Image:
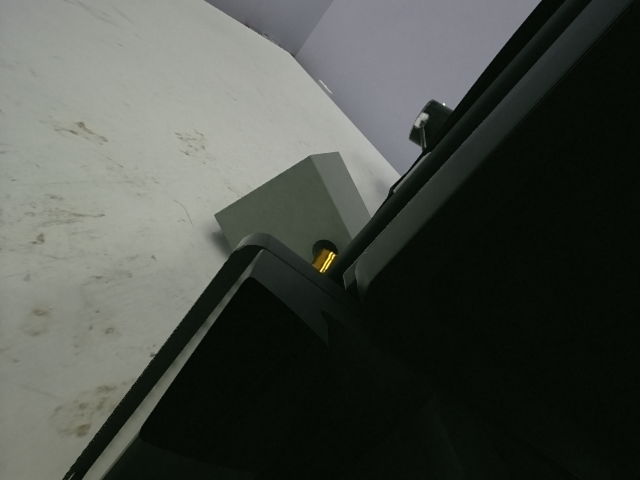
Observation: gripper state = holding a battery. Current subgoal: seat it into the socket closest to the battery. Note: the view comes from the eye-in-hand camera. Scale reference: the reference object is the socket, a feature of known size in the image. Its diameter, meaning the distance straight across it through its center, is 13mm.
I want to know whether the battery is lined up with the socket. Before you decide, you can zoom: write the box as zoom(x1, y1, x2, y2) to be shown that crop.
zoom(300, 200, 400, 300)
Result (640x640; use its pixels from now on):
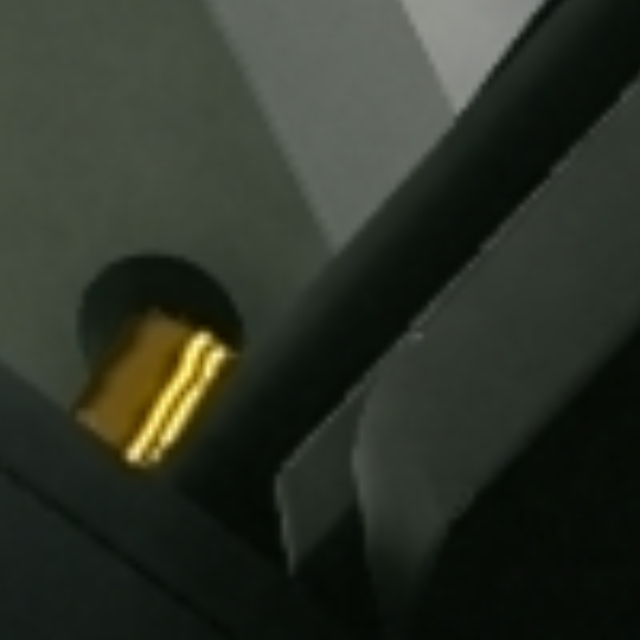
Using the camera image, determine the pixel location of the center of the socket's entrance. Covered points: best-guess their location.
[160, 339]
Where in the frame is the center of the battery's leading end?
[189, 355]
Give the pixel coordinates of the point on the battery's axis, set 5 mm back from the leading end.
[156, 411]
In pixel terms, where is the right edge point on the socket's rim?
[247, 352]
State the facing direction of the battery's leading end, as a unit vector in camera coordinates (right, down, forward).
[0.47, -0.75, 0.46]
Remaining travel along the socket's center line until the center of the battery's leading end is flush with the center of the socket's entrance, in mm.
2.7 mm
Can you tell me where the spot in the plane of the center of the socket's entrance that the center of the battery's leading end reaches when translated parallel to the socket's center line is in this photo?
[203, 342]
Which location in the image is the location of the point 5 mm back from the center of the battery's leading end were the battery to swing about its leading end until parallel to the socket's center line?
[164, 380]
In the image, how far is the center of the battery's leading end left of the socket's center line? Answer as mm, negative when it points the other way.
-3.2
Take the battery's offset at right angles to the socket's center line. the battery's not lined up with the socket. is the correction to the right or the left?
to the left
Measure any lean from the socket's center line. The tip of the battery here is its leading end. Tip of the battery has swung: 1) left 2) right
2
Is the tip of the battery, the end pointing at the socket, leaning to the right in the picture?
Yes
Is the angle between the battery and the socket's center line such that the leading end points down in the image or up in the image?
Up
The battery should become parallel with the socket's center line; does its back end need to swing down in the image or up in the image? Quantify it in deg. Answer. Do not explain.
35 degrees up
